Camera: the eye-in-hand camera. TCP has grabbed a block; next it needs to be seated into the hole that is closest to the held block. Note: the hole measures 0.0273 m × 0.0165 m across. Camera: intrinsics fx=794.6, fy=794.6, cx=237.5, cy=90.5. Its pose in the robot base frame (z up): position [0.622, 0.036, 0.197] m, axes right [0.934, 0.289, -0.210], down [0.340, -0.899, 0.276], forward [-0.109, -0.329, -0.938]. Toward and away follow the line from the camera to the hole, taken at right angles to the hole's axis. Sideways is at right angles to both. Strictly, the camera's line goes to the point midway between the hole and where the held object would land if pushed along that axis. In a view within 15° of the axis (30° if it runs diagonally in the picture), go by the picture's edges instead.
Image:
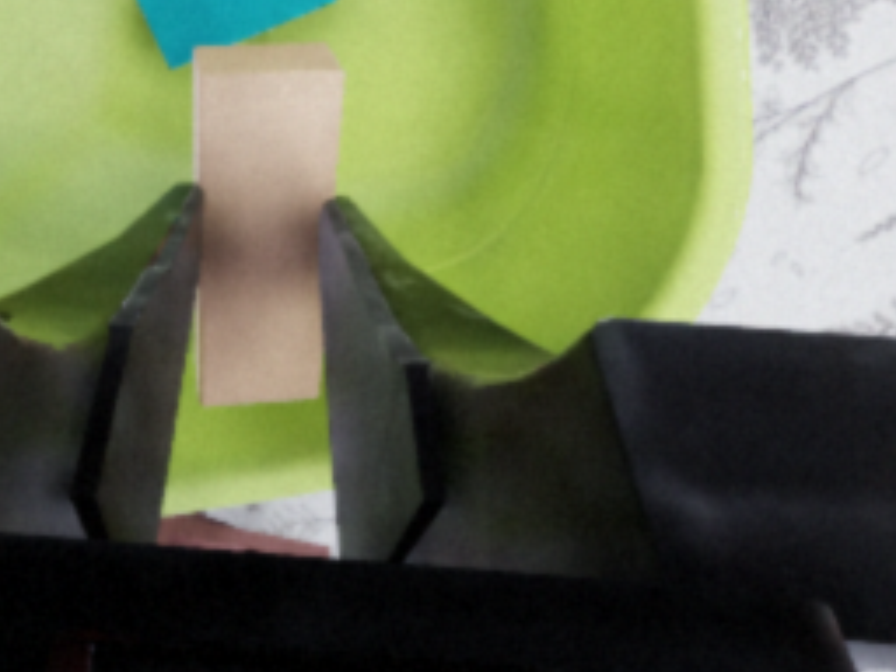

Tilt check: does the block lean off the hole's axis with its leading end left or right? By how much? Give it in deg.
Right, 15°
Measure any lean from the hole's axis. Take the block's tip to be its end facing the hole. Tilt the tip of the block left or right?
Left
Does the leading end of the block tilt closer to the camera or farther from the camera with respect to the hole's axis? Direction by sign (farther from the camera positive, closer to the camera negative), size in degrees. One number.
-6
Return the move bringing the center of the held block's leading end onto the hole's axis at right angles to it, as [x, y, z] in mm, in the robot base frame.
[8.6, -0.6, 2.3]
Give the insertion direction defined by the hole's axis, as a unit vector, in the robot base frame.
[0.00, -0.97, -0.26]
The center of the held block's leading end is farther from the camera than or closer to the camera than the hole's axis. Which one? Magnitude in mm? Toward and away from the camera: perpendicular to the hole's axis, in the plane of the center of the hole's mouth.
Farther, 1.6 mm
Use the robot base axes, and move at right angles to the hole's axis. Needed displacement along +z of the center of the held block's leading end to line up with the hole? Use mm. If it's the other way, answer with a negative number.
2.3
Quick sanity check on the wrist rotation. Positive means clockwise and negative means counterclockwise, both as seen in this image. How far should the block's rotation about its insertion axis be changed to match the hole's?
9°
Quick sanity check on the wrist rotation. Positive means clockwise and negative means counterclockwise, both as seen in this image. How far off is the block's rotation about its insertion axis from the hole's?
-9°
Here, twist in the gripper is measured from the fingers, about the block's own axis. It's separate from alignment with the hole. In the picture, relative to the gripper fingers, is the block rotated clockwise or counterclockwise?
It's rotated counterclockwise.
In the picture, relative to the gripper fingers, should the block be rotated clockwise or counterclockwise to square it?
It should be rotated clockwise.
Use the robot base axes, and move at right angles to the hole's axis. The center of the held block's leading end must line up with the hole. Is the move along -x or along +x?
+x
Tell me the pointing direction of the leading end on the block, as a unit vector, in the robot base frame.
[0.25, -0.96, -0.13]
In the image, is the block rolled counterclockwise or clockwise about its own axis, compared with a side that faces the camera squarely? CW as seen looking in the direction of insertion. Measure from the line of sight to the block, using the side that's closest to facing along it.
Counterclockwise
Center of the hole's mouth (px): [212, 573]
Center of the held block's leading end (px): [255, 379]
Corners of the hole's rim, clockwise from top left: [167, 533], [263, 551], [260, 617], [158, 598]
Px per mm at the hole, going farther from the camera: 3.8
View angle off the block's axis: 46°
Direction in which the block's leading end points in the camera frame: [-0.02, 0.91, 0.41]
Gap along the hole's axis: 79.6 mm
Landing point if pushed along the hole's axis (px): [186, 552]
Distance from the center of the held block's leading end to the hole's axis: 9.0 mm
